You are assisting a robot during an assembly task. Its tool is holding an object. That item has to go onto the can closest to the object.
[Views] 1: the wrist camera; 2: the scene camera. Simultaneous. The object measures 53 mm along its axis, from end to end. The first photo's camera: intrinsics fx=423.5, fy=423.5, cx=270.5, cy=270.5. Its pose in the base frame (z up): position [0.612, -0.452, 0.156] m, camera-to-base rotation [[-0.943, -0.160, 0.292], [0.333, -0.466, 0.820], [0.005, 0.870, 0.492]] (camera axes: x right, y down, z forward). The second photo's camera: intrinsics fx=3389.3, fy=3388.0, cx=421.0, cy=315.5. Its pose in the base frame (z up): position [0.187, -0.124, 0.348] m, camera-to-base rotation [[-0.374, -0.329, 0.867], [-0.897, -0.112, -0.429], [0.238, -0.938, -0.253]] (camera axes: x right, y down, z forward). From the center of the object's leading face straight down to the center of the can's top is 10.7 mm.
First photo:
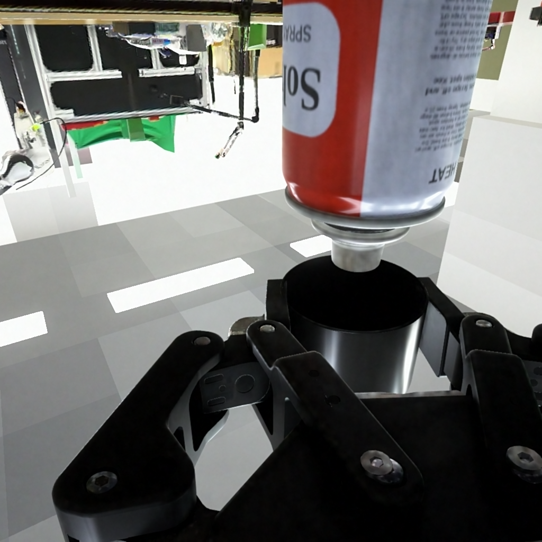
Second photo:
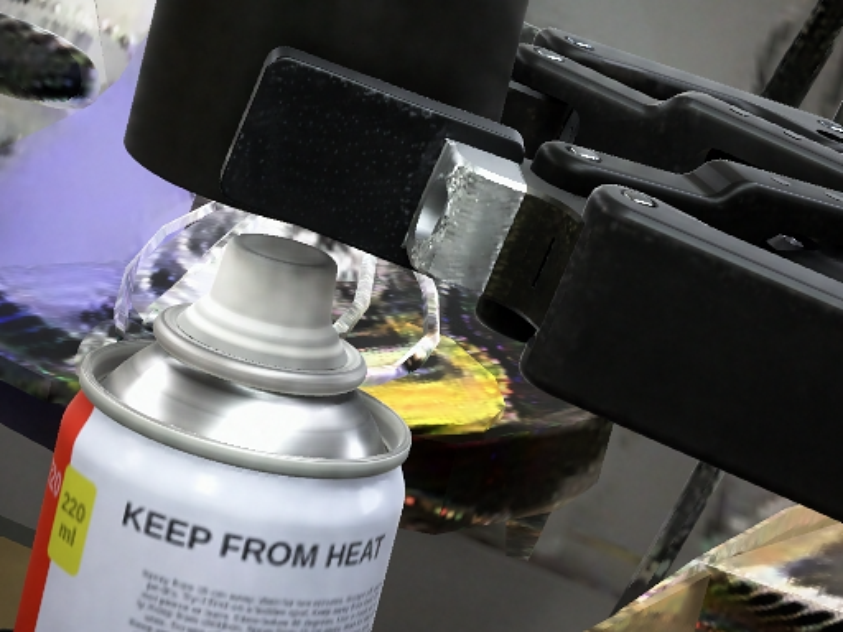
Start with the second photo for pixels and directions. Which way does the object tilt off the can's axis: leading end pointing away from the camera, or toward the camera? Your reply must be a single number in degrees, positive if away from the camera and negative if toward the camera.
1
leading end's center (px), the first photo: [352, 287]
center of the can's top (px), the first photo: [355, 261]
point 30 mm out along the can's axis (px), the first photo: [348, 330]
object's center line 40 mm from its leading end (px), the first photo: [345, 370]
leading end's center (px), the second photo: [300, 180]
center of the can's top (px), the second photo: [283, 249]
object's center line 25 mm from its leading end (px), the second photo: [339, 15]
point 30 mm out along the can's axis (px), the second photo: [331, 53]
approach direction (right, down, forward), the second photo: [-0.24, 0.94, 0.25]
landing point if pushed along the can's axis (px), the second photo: [283, 249]
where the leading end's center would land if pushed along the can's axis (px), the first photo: [355, 261]
